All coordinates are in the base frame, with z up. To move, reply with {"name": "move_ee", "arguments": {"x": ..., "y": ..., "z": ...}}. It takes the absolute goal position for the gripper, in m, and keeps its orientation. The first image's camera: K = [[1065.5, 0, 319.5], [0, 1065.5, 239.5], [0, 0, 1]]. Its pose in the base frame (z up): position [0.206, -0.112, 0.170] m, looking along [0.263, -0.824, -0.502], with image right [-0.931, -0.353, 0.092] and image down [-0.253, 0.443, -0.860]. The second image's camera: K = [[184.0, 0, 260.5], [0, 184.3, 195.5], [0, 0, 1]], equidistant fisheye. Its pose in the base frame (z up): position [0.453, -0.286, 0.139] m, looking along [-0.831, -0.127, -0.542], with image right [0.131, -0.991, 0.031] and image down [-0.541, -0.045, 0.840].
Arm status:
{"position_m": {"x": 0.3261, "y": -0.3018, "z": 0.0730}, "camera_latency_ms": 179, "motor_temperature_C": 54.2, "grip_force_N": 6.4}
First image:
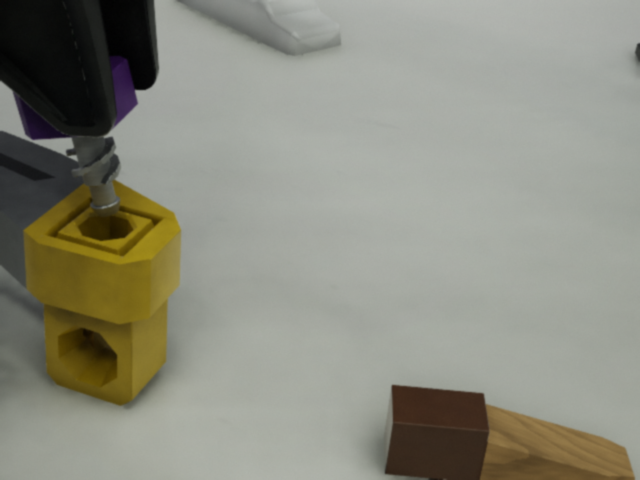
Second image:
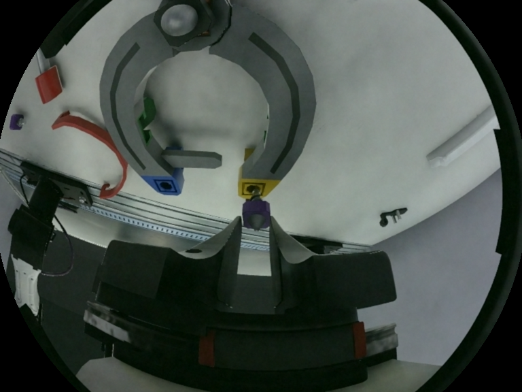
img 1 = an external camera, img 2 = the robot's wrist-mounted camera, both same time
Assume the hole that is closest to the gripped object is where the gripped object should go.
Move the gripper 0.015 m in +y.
{"name": "move_ee", "arguments": {"x": 0.3261, "y": -0.2868, "z": 0.0730}}
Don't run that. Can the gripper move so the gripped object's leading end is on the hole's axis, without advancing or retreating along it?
{"name": "move_ee", "arguments": {"x": 0.3252, "y": -0.2992, "z": 0.0730}}
